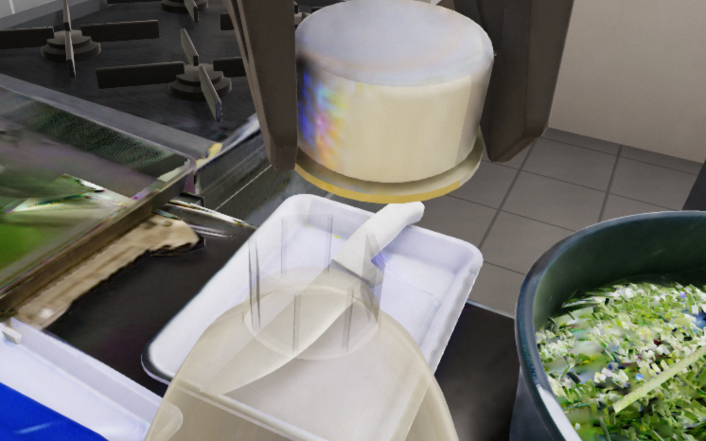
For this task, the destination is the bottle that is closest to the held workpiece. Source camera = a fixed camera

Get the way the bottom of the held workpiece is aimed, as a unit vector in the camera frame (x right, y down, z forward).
[-0.01, 0.72, 0.70]

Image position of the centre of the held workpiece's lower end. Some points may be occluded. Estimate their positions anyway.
(380, 140)

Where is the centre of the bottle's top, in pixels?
(315, 251)

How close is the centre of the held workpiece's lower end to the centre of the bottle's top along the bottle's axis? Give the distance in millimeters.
21.3 mm

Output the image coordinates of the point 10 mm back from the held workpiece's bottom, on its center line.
(386, 86)

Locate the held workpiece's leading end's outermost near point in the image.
(378, 203)

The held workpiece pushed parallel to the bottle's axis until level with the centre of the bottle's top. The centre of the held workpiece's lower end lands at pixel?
(368, 244)

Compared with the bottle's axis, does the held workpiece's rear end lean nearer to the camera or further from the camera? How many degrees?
Nearer, 6 degrees

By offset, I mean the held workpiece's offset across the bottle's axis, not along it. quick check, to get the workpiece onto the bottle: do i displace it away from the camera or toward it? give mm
toward the camera, 3.4 mm

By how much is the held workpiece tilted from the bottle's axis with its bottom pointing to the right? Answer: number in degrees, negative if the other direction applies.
+1
